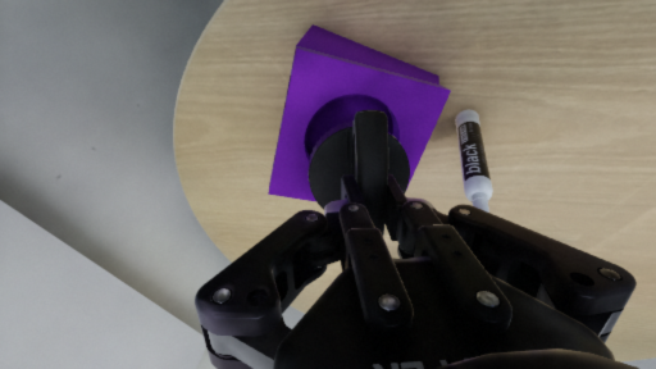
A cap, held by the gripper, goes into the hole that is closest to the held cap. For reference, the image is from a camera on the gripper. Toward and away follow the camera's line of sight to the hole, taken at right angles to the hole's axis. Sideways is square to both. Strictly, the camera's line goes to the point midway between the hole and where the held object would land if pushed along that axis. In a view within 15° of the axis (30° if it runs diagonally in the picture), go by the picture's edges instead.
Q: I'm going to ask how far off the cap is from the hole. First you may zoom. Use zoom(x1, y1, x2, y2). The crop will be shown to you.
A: zoom(190, 50, 440, 300)
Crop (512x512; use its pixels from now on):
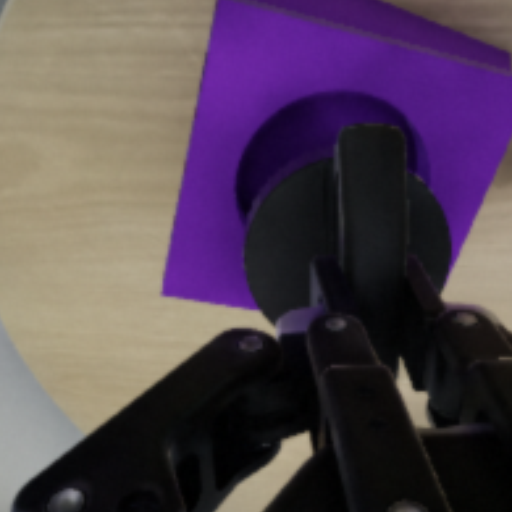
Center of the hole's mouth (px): [333, 189]
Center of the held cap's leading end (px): [340, 242]
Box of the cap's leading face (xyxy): [243, 144, 435, 330]
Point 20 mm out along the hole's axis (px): [344, 212]
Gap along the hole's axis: 12 mm
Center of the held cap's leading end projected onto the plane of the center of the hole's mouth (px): [333, 227]
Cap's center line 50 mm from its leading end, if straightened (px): [372, 321]
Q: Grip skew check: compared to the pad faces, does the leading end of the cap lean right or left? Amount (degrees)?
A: Right, 1°
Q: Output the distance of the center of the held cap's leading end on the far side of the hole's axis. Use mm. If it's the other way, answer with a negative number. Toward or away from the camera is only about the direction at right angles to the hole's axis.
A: +14
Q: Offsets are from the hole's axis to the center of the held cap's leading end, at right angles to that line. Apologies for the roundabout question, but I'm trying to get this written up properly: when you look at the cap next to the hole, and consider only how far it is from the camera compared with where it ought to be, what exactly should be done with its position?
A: Move it closer to the camera
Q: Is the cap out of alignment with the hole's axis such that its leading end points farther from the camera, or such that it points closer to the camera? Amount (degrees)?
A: Farther, 12°
